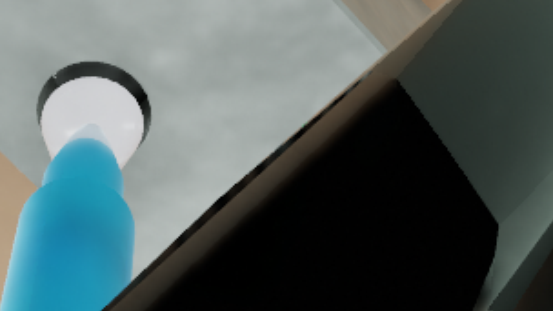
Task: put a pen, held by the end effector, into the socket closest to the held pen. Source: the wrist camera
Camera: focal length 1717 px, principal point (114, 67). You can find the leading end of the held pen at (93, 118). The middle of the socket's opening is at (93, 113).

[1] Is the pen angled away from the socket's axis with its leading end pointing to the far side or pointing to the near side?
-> Far side

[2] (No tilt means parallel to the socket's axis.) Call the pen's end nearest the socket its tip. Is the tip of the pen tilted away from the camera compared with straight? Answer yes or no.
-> yes

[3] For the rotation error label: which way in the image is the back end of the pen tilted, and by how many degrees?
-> Right, 2.0°

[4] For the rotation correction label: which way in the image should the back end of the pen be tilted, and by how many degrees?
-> Left, 2.0°
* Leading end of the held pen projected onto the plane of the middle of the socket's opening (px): (94, 111)
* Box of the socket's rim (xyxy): [37, 61, 150, 164]
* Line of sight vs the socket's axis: 27.5 deg
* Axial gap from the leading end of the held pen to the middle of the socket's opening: 2.2 mm
